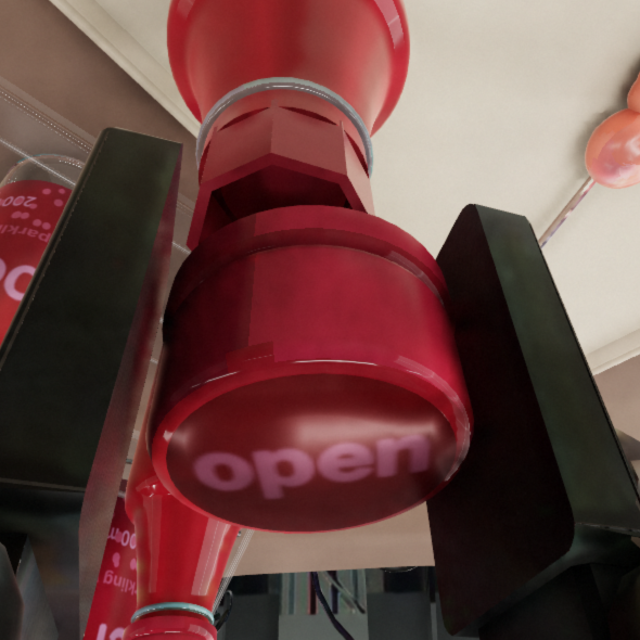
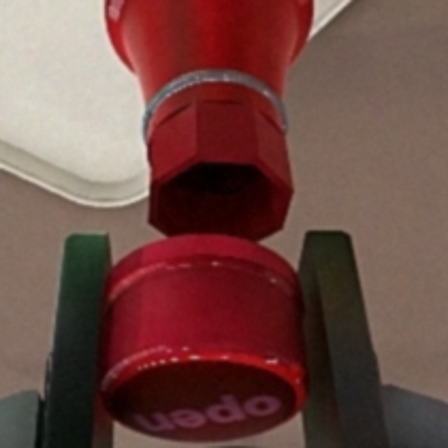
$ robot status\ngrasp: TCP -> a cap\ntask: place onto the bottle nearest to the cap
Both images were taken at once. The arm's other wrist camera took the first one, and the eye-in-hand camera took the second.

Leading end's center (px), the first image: [312, 319]
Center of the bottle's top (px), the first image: [282, 238]
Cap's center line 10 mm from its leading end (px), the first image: [313, 395]
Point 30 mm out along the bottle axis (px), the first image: [274, 437]
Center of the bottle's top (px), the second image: [219, 207]
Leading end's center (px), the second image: [202, 300]
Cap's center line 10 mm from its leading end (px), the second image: [203, 359]
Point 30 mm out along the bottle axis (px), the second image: [228, 376]
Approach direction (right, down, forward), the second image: [-0.06, -0.78, 0.62]
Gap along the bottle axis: 0.0163 m
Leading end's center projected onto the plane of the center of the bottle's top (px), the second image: [199, 216]
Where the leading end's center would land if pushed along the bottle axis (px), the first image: [310, 229]
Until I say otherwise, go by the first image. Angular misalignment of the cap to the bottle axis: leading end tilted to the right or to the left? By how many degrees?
0°
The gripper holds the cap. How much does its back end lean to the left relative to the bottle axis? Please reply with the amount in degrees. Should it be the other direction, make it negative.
0
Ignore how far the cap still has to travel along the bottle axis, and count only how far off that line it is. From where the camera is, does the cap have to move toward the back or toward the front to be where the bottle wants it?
back
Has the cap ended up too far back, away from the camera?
No
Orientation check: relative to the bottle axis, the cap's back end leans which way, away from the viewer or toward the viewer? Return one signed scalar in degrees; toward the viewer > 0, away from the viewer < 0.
-1
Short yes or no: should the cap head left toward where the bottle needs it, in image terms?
Yes
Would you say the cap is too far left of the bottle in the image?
No
